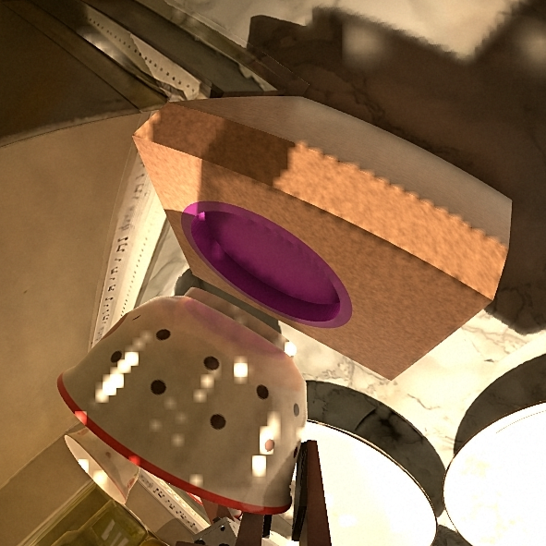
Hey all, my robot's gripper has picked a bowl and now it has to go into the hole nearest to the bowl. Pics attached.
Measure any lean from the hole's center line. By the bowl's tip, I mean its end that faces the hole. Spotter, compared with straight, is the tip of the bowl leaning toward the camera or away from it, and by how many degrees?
Toward the camera, 8°
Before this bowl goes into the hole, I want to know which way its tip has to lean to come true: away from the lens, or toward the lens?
Away from the lens
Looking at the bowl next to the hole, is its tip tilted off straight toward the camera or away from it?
Its tip is tilted off toward the camera.
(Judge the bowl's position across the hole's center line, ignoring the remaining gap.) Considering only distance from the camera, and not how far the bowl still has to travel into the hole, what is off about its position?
It is too far from the camera
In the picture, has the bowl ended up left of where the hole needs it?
No
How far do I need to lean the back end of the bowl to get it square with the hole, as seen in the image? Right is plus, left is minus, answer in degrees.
-2°
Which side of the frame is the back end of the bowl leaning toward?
Right
